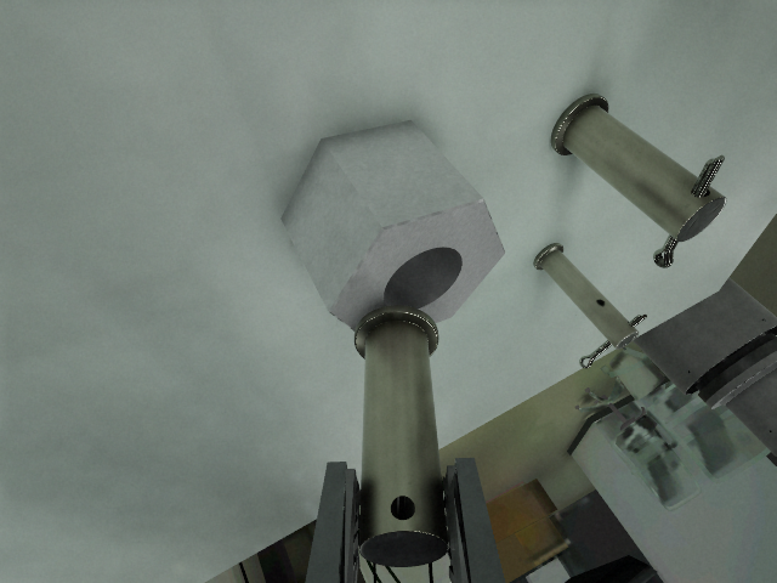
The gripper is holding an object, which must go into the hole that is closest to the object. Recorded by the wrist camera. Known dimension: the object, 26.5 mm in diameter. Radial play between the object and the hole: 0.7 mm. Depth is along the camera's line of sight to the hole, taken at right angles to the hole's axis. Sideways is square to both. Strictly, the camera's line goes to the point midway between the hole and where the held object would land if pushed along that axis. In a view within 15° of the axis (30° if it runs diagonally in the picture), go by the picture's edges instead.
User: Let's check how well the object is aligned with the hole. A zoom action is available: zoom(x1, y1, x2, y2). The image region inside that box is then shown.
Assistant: zoom(220, 143, 660, 583)
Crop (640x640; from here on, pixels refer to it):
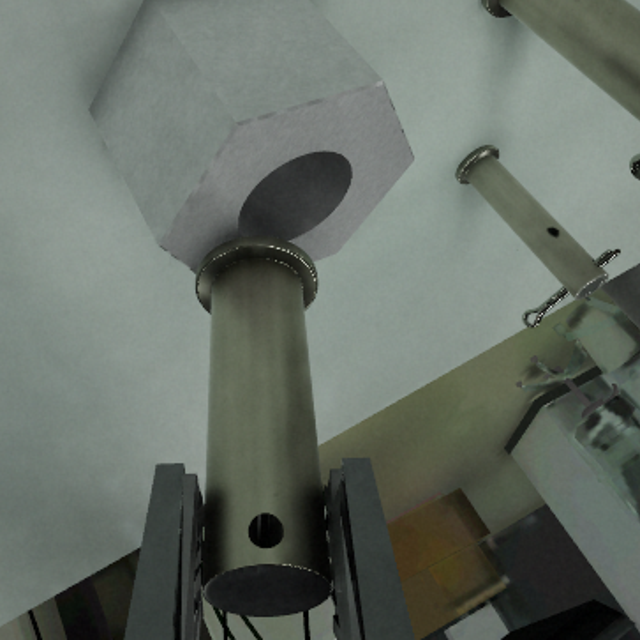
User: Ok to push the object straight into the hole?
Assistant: No. Swing the object's back end 19 deg to the right and 20 deg away from the viewer, pivoting on its leading end. Shift the object 16.5 mm to the right and 6.5 mm toward the viewer. Then push it straight in.
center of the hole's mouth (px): (296, 200)
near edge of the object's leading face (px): (235, 236)
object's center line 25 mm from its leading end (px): (259, 373)
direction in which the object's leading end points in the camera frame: [-0.01, -0.66, 0.76]
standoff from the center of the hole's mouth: 7.2 mm
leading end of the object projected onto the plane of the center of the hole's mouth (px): (241, 254)
